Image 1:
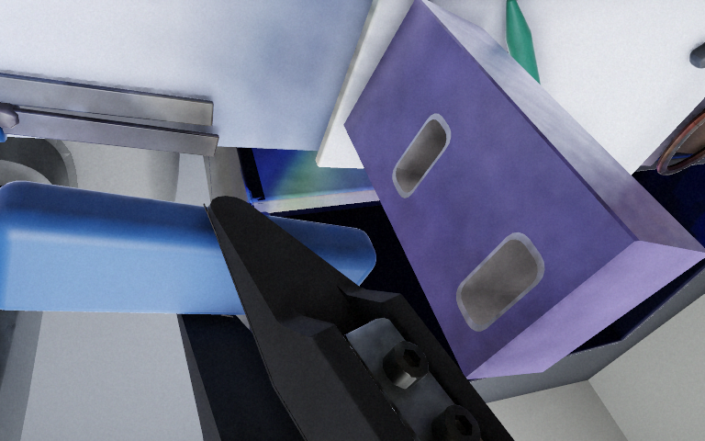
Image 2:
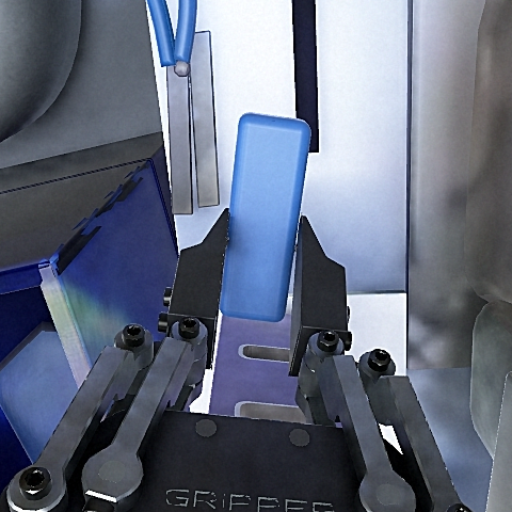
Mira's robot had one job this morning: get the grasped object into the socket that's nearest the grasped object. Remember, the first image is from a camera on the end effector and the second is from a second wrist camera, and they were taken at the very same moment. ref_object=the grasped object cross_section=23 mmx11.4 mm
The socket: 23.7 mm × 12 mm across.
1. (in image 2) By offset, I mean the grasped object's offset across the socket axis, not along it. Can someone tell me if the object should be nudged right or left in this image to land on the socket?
It should be nudged right.

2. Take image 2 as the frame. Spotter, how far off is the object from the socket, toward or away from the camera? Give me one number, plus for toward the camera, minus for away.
-8.6 mm

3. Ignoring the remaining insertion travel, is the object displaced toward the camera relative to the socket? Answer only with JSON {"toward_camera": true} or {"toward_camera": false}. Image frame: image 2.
{"toward_camera": false}
